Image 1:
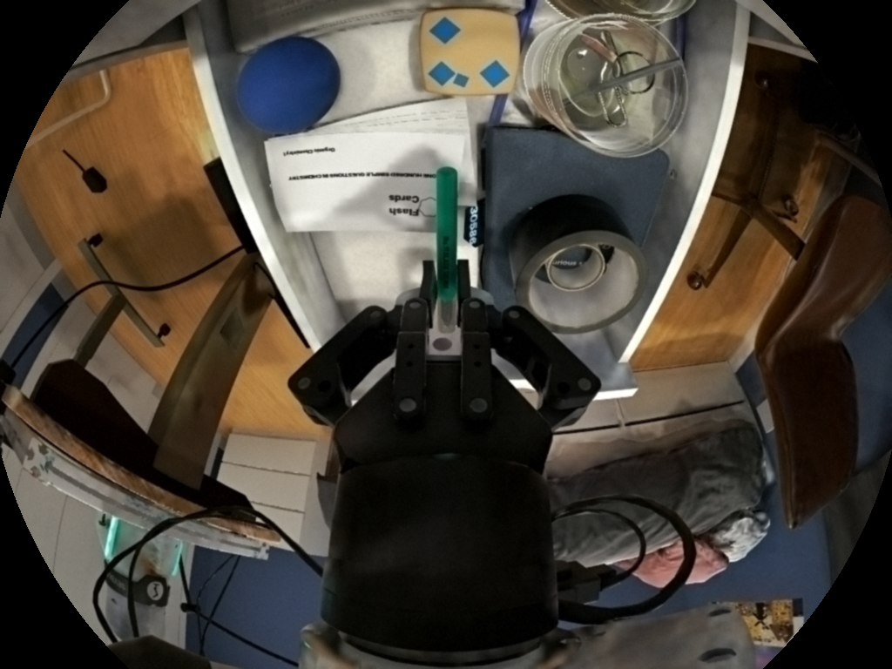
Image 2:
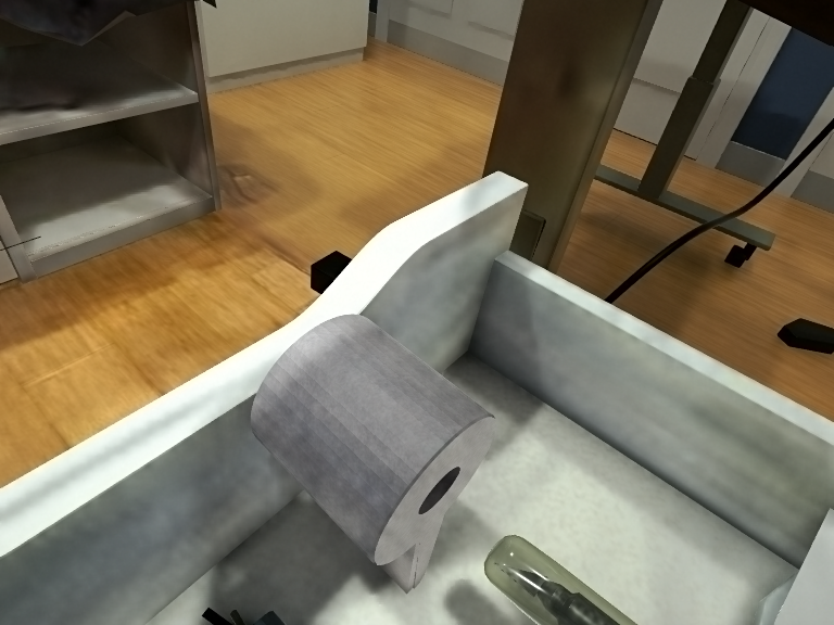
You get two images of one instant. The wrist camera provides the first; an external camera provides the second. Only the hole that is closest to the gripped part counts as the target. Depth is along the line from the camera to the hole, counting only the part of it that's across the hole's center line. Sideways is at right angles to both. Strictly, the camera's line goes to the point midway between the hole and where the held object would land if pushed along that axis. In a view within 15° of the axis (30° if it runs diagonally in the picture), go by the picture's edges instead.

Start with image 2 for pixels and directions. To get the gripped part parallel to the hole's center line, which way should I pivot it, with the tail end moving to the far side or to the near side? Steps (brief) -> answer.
If it were straight, the gripped part would be seen about 85° from end-on
It's seen about 78° from end-on
Its tail end leans 85 - 78 = 7° to the near side, so its leading end points to the far side
=> Far side
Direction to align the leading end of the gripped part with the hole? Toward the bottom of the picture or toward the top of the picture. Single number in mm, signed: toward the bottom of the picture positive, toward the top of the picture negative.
-1.6
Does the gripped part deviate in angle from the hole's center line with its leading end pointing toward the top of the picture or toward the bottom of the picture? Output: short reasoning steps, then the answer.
Leading end at (493, 548)
20 mm back along its center line: (571, 611)
If it were straight, that would be at (568, 616)
The difference has a component of 5.8 px toward the top of the picture
At about 4.93 px/mm, that's 5.8 / 4.93 = 1.2 mm
Its tail end leans asin(1.2 / 20) = 3° that way, so its leading end points toward the bottom of the picture
=> Down
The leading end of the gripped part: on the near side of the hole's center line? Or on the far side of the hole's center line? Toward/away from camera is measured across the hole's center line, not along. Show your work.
Image 2: leading end at (493, 548), hole at (440, 490)
Image 1: leading end at (446, 331), hole at (442, 344)
Let g be the gap along the axis, d the offset away from image 2's camera, and s the offset downward in image 2
s ≈ 1.6 mm
In image 2 it looks 17.3 mm out along the axis: 0.97 g + 0.22 d = 17.3
In image 1 it looks 9.2 mm out along the axis: 0.63 g + 0.69 d + 0.35 s = 9.2
Solving: g = 18.9 mm, d = -4.7 mm
=> Near side
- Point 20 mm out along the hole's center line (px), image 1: (442, 327)
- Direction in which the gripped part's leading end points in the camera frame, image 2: [-0.73, -0.42, 0.53]
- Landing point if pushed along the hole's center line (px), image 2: (432, 492)
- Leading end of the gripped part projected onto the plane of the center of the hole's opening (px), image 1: (446, 347)
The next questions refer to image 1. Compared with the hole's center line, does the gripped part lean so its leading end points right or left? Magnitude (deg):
0 degrees
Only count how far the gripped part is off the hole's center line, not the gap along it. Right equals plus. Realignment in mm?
-3.6 mm
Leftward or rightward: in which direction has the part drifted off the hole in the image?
Rightward
